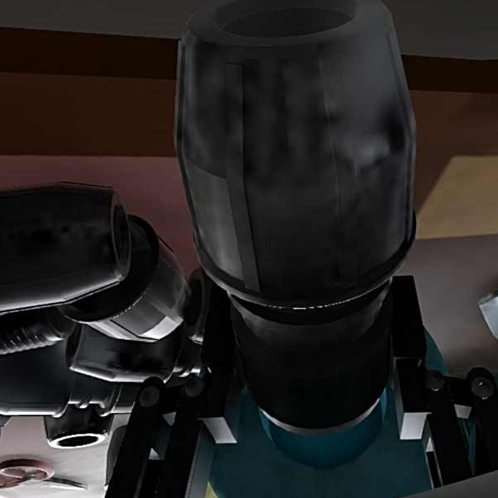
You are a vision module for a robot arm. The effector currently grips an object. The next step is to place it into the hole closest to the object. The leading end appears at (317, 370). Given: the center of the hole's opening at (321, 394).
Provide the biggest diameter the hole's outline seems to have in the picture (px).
136

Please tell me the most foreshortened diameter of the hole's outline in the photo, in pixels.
128

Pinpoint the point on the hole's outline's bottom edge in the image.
(323, 468)

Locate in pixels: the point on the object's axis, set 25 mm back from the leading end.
(311, 307)

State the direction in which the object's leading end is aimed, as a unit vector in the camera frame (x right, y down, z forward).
[0.07, 0.83, 0.56]

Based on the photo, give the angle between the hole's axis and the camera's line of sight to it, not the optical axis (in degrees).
13.8

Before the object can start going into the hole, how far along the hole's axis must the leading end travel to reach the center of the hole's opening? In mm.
Can't tell exactly when looking along the axis: about 15 to 33 mm. A look from the side would settle it.

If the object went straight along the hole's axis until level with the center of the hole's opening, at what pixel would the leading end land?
(321, 396)

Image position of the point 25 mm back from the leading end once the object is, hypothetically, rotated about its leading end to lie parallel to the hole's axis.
(311, 338)

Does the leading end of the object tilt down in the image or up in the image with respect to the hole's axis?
down

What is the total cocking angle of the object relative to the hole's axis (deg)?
19.0
